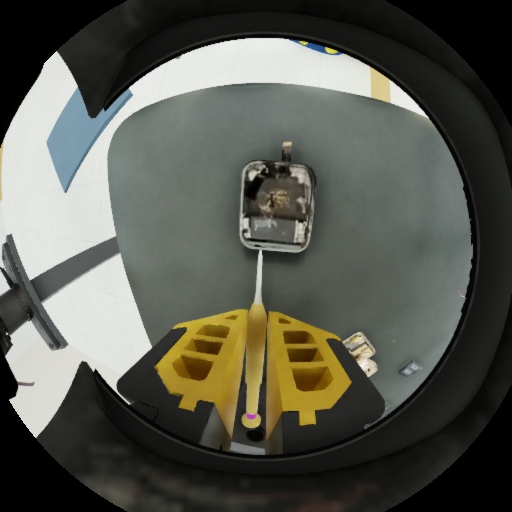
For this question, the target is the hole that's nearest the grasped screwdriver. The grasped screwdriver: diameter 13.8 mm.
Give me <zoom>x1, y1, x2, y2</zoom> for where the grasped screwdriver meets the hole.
<zoom>210, 380, 310, 480</zoom>
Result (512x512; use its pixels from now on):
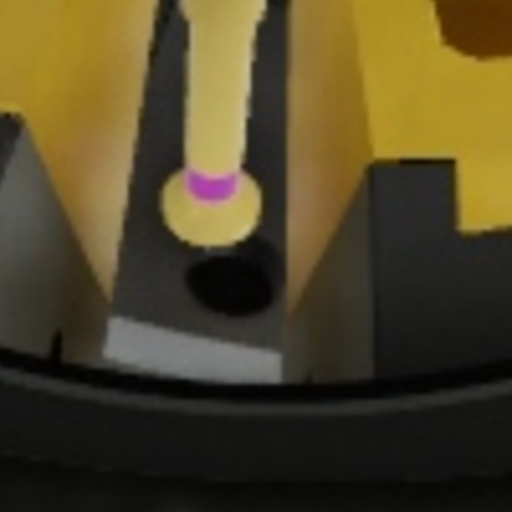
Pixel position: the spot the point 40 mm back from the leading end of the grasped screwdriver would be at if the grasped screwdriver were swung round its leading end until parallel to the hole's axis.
(243, 100)
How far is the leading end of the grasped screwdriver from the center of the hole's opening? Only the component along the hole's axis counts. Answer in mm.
Can't tell exactly from this far: roughly 1 to 19 mm. A closer look would settle it.
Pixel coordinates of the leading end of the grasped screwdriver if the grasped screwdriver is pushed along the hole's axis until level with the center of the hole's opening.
(204, 233)
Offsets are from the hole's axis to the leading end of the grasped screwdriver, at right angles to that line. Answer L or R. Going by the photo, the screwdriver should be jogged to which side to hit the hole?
R
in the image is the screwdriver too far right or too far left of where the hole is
too far left
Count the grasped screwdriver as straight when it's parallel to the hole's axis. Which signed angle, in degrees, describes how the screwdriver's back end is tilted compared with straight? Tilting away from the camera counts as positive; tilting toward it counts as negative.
+9°
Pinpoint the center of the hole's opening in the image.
(235, 272)
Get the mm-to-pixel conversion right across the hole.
6.7
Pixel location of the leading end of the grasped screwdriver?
(210, 212)
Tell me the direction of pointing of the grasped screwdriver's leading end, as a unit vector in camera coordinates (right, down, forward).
[-0.04, 0.98, 0.19]
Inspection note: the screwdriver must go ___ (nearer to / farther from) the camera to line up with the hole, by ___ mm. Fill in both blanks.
Nearer to, 5.2 mm
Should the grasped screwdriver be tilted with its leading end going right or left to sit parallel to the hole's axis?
left
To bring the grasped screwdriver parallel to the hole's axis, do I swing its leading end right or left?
left
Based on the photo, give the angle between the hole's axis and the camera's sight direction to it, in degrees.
18°
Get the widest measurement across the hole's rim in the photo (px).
102 px
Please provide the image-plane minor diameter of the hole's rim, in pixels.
85 px
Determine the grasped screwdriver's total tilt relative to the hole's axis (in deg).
11°
